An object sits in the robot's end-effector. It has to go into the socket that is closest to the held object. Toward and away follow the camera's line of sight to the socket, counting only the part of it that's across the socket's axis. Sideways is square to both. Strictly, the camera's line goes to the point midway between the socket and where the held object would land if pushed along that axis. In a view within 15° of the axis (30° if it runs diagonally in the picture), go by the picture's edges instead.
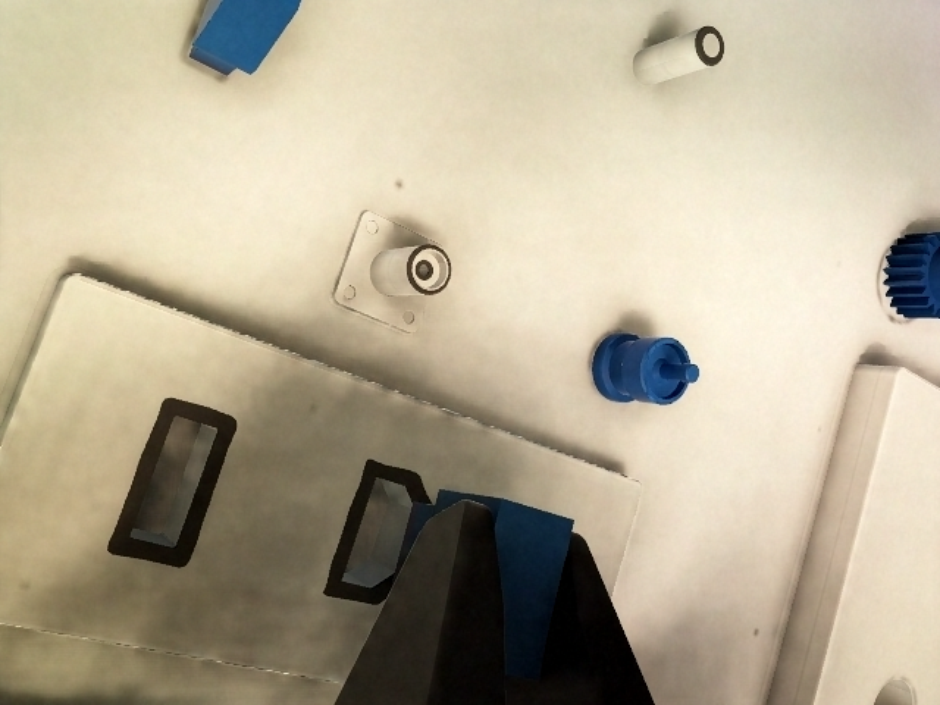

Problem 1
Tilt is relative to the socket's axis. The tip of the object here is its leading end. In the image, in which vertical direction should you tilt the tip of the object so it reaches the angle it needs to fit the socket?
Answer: Up
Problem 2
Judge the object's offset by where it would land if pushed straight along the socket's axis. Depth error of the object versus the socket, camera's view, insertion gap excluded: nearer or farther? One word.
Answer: nearer
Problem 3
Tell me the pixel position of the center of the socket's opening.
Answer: (383, 535)
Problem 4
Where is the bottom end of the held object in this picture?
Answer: (421, 560)
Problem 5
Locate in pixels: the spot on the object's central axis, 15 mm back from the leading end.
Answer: (472, 575)
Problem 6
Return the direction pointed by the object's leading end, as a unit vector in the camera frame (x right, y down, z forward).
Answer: [-0.51, 0.06, 0.86]
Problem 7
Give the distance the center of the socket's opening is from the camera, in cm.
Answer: 16.1 cm
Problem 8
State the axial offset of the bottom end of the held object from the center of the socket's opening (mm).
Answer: 20
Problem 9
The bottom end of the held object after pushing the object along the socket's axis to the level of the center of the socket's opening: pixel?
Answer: (367, 532)
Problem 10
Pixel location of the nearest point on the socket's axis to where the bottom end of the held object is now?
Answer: (439, 563)
